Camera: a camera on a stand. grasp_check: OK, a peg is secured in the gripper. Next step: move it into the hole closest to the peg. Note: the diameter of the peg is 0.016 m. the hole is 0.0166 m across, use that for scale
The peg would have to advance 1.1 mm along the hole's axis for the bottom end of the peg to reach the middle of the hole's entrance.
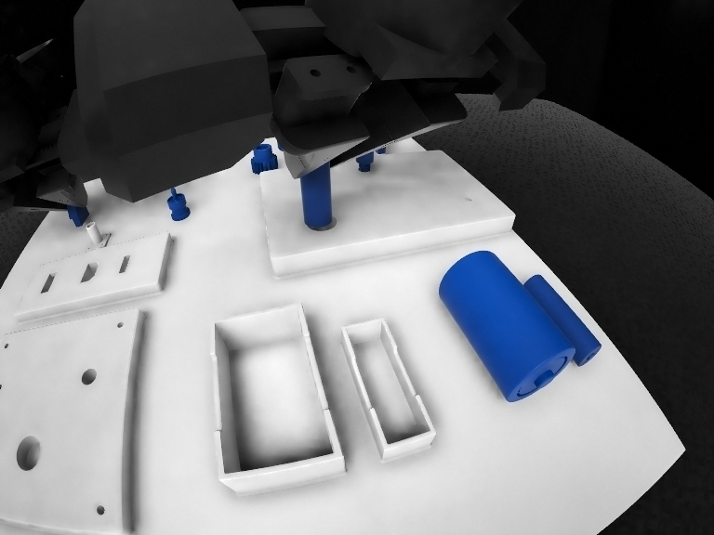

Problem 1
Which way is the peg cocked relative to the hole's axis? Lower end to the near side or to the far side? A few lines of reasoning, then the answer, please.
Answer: Lower end at [318, 220]
20 mm back along its center line: [316, 188]
If it were straight, that would be at [315, 189]
The difference has a component of 1.3 px to the far side
At about 0.89 px/mm, that's 1.3 / 0.89 = 1.5 mm
Its back end leans asin(1.5 / 20) = 4° that way, so its lower end points to the near side
So: Near side

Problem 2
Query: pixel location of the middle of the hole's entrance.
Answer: [321, 222]

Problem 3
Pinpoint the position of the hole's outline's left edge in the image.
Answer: [306, 223]

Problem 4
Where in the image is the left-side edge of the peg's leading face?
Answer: [304, 221]

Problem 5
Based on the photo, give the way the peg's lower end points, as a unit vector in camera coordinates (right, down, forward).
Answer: [0.01, 0.79, 0.61]

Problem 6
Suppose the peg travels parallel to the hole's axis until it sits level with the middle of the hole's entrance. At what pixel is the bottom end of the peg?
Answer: [318, 222]
